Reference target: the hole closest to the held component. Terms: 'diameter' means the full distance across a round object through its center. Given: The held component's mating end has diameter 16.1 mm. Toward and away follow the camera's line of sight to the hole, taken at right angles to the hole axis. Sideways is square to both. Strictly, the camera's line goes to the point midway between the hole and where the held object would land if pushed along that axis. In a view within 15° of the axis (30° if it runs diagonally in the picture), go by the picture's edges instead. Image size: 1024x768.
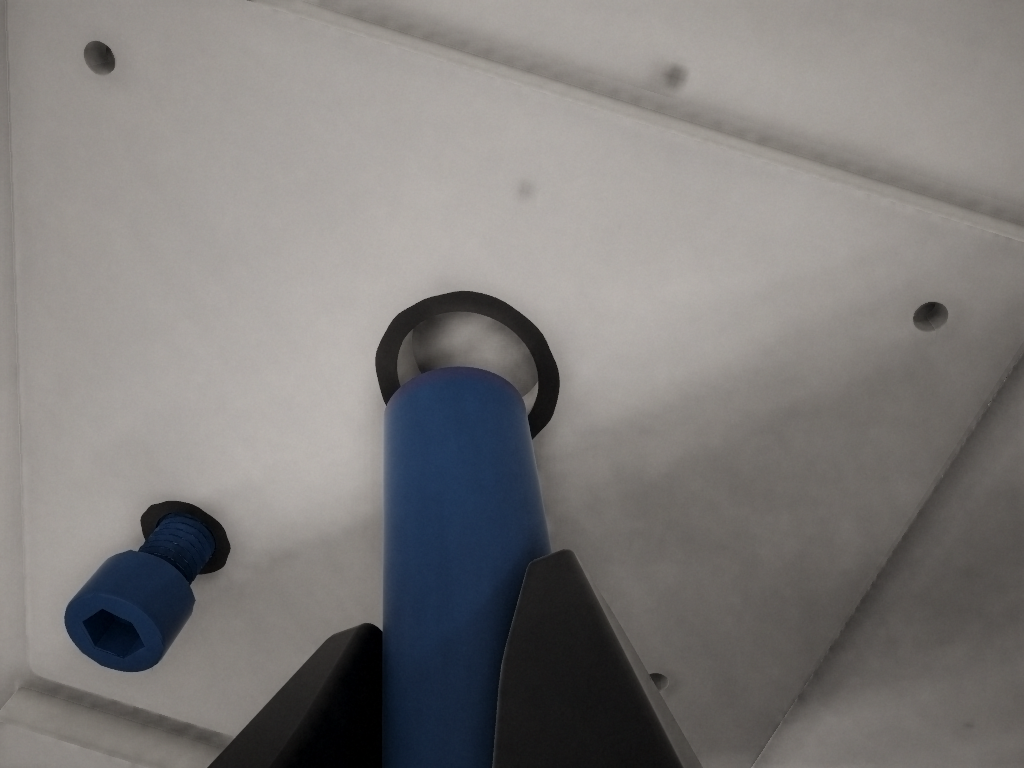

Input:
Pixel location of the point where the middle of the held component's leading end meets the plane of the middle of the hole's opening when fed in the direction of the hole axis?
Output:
[465, 392]
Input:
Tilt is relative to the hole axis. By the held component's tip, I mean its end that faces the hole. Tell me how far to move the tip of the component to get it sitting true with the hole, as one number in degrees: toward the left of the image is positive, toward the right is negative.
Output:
-19°
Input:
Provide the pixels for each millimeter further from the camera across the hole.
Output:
7.4
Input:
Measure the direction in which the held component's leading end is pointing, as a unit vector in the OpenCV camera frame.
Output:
[-0.12, -0.66, 0.74]
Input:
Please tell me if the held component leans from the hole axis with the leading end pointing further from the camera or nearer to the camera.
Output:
Nearer
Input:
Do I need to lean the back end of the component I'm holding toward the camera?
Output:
Yes.
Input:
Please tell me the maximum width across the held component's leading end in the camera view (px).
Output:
143
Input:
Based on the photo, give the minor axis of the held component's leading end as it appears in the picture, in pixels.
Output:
102
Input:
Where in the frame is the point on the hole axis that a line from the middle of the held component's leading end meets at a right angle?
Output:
[455, 403]
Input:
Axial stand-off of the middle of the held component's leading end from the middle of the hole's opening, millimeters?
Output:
5.9 mm
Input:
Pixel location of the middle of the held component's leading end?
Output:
[455, 417]
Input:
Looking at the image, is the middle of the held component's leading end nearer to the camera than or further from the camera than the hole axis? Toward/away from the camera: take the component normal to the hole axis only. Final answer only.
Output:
Further
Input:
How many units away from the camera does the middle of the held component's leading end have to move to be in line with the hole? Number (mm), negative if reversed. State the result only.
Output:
-1.8
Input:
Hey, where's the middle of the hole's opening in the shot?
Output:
[466, 378]
